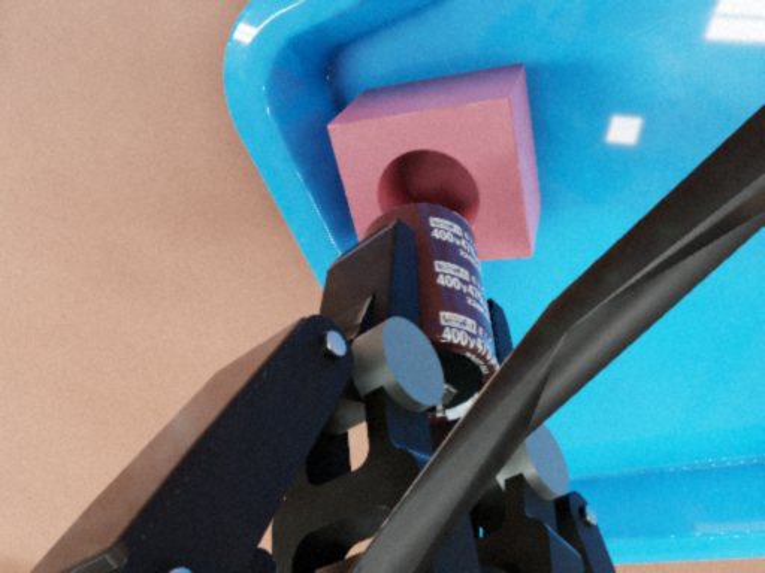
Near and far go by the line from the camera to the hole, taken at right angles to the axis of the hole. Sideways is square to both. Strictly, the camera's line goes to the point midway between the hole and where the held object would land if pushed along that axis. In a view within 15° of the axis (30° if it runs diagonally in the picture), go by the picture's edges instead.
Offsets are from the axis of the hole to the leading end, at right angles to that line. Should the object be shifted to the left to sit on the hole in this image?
Yes
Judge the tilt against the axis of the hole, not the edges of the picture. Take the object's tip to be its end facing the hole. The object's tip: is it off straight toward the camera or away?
Toward, by 6°.
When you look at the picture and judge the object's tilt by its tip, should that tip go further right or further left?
The tip should go further right.
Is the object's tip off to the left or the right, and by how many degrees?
The left, 20°
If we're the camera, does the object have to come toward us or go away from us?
away from us
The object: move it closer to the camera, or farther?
Farther
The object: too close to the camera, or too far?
Too close
